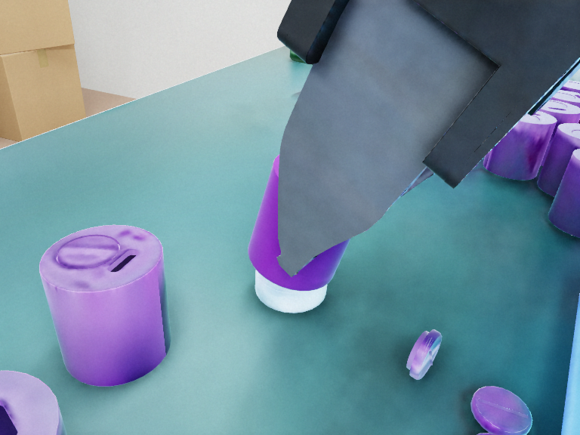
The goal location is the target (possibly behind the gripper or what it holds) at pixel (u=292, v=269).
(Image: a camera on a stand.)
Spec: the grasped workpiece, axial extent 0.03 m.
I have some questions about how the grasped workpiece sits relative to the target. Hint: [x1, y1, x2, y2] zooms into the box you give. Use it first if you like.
[220, 200, 370, 350]
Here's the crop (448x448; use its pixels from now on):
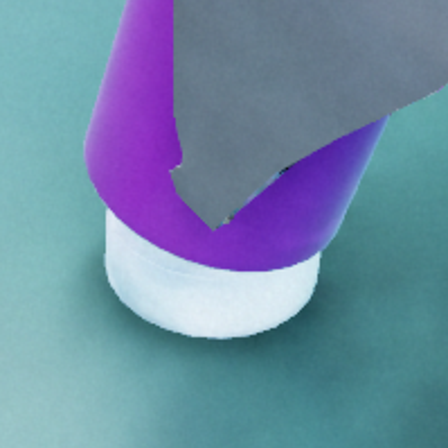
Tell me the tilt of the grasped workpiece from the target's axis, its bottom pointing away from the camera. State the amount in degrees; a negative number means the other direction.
4
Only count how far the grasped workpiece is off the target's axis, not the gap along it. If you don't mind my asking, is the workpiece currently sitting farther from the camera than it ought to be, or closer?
closer
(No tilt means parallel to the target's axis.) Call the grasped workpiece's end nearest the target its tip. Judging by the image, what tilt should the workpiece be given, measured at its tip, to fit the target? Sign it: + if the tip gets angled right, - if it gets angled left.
13°
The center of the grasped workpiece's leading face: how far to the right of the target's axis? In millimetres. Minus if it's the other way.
-0.4
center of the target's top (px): (215, 207)
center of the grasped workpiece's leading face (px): (214, 174)
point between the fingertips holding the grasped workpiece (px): (220, 109)
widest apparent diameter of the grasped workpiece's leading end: 269 px
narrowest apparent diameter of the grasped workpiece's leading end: 169 px
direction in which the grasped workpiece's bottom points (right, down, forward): [-0.28, 0.78, 0.56]
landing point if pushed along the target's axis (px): (210, 221)
